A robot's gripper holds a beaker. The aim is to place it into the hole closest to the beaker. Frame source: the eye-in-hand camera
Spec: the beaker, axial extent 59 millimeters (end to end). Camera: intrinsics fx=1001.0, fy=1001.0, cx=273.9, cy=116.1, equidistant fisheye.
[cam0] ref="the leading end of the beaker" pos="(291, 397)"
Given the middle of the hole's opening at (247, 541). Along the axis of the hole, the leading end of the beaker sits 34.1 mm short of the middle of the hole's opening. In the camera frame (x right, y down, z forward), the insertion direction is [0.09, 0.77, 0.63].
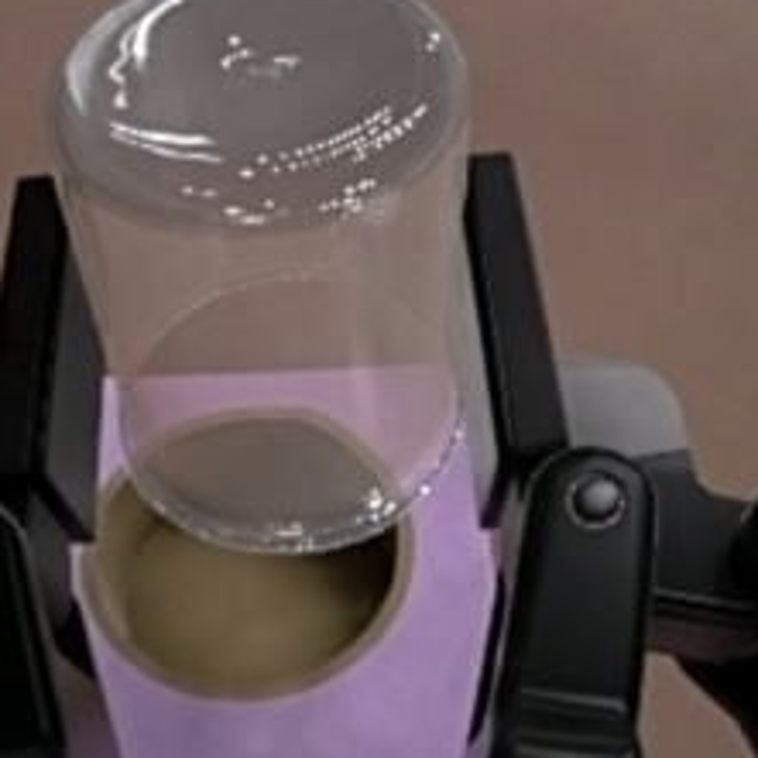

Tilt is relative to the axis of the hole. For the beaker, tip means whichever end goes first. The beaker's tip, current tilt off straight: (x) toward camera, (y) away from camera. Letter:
x
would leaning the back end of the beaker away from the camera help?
no
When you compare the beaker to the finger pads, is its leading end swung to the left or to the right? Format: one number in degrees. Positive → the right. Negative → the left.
0
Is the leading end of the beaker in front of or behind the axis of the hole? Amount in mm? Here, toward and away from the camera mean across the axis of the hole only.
Behind, 4 mm
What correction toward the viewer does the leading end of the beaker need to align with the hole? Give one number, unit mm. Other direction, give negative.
4
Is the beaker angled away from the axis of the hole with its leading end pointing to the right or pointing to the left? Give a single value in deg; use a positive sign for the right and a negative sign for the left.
-1
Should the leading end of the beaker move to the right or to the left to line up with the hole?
Left
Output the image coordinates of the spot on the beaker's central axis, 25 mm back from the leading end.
(277, 276)
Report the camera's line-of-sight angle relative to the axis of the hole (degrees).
27°
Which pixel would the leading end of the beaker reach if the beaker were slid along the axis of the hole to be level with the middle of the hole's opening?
(307, 510)
